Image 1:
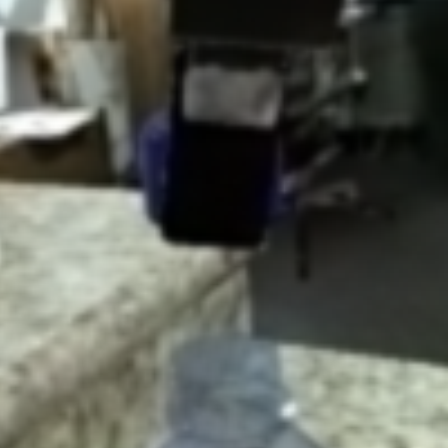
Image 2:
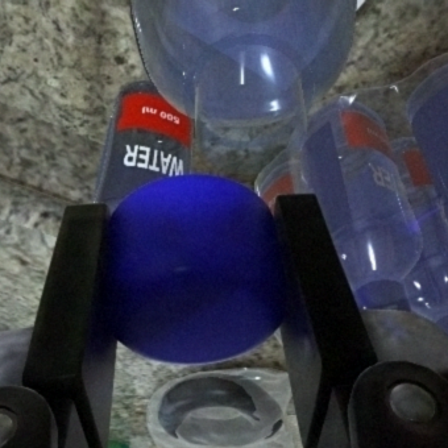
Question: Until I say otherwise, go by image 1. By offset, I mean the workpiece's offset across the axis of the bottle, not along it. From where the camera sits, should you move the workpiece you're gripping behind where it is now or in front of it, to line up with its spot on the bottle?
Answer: In front

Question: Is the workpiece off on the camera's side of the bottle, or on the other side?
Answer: the other side

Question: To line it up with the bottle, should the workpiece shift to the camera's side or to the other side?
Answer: the camera's side

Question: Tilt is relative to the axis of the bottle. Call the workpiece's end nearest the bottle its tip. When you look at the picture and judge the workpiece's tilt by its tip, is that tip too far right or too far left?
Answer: The tip is too far left.

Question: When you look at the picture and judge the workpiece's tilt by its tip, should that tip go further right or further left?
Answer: The tip should go further right.

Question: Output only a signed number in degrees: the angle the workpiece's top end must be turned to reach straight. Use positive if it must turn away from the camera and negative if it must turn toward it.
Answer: 4

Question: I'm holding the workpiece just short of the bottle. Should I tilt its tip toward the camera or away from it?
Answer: Toward the camera.

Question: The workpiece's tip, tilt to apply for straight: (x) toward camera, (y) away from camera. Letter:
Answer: x
